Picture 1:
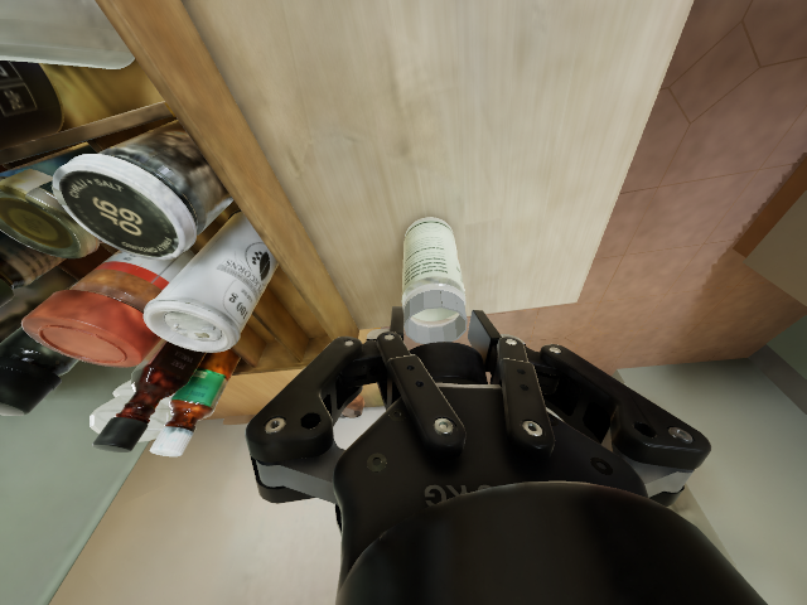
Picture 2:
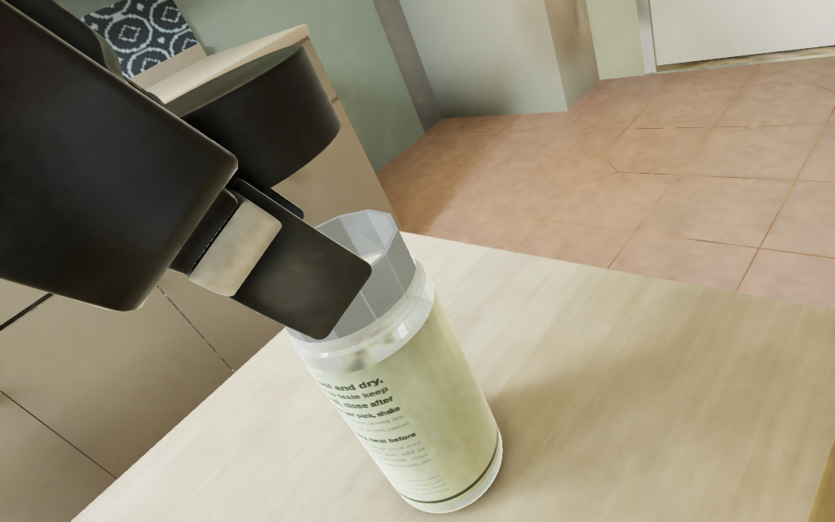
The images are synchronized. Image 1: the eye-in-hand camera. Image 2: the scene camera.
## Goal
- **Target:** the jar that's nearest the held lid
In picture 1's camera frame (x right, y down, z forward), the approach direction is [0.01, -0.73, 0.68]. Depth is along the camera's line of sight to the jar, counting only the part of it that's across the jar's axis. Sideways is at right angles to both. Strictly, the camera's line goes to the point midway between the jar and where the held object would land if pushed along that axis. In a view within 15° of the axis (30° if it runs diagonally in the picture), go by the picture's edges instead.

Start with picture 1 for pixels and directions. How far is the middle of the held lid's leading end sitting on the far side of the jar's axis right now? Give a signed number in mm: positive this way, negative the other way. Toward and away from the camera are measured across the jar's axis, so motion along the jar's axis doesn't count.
-5

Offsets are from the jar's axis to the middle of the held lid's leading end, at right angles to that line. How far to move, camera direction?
5 mm away from the camera.

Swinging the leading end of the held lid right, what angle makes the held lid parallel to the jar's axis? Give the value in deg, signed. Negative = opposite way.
0

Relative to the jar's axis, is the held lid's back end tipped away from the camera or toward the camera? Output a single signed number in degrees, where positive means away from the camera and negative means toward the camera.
0
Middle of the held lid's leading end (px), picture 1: [439, 365]
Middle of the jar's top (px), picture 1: [435, 327]
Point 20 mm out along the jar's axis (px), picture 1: [438, 353]
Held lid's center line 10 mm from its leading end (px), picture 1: [441, 381]
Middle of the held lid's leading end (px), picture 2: [253, 167]
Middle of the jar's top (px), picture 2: [328, 252]
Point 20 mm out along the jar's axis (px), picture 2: [293, 194]
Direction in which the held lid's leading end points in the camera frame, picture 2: [0.36, 0.77, 0.52]
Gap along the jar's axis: 31 mm
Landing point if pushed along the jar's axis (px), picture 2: [313, 263]
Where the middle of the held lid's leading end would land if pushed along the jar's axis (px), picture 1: [435, 322]

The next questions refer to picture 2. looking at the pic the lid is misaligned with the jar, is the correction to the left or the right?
to the right
